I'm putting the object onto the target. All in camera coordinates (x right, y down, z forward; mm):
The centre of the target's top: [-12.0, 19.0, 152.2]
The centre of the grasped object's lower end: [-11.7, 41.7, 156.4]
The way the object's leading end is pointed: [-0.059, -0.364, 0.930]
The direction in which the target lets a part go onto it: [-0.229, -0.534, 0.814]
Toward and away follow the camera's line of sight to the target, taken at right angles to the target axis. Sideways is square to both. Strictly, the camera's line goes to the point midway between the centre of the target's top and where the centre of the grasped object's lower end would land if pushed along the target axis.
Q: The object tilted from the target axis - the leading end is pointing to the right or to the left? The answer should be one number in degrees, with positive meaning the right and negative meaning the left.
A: 8
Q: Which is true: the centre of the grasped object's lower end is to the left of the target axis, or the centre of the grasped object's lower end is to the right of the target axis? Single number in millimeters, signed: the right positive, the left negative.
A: -4.4
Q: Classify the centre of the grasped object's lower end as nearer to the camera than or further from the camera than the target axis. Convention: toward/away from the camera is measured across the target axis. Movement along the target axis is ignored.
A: Further
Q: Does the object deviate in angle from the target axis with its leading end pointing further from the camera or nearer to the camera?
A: Further
